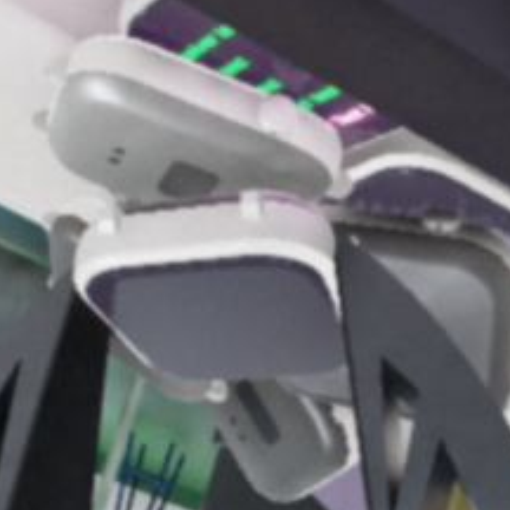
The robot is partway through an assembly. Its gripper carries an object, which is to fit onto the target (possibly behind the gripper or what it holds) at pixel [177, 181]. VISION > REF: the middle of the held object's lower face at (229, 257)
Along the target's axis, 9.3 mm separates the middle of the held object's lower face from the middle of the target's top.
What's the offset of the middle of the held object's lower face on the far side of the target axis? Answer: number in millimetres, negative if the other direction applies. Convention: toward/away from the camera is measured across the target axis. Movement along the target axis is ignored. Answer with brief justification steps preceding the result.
Leading end at (229, 257), target at (177, 181)
Gap along the axis ≈ 9.3 mm
Pushed straight on, it lands at (244, 203)
Its miss has a component of 1.1 px further from the camera
Scale that way ≈ 2.65 px/mm
Offset = 1.1 / 2.65 = 0.4 mm
Final answer: +0.4
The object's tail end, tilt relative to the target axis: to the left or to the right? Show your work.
Leading end at (229, 257)
10 mm back along its center line: (227, 318)
If it were straight, that would be at (211, 318)
The difference has a component of 14.6 px to the right
At about 6.82 px/mm, that's 14.6 / 6.82 = 2.1 mm
Its tail end leans asin(2.1 / 10) = 12° that way, so its leading end points to the left
Final answer: Right
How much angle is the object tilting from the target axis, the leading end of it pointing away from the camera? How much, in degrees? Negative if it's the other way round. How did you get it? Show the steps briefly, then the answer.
If it were straight, the object would be seen about 69° from end-on
It's seen about 63° from end-on
Its tail end leans 69 - 63 = 6° nearer to the camera, so its leading end points further from the camera
Final answer: +6
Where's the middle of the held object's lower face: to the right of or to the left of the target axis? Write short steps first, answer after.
Leading end at (229, 257), target at (177, 181)
Gap along the axis ≈ 9.3 mm
Pushed straight on, it lands at (244, 203)
Its miss has a component of 71.1 px to the right
Scale that way ≈ 6.33 px/mm
Offset = 71.1 / 6.33 = 11.2 mm
Final answer: Right
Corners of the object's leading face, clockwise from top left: (77, 202), (307, 175), (358, 303), (170, 318)
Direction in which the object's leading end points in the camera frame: [0.05, -0.81, 0.59]
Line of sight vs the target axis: 65°
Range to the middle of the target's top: 14.7 cm
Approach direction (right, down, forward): [0.27, -0.82, 0.49]
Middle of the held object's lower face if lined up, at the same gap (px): (159, 234)
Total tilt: 14°
